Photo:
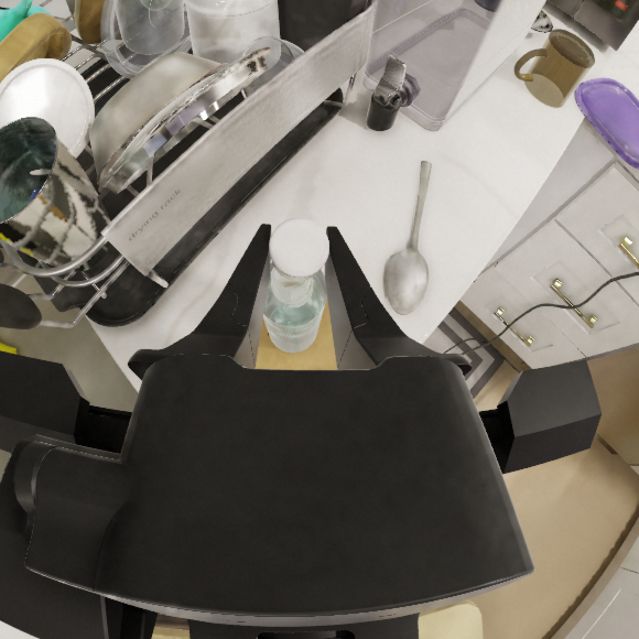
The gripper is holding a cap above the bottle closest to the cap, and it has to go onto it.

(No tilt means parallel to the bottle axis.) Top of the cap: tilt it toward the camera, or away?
Away
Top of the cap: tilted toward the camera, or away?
Toward
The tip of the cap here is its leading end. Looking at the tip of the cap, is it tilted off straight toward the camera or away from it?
Away
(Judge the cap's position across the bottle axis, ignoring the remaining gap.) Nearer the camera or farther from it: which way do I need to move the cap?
Nearer the camera.
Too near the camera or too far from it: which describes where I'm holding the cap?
Too far from it.
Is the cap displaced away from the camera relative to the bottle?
Yes
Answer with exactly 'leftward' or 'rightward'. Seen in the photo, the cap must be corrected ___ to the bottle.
leftward
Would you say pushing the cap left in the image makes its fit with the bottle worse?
No
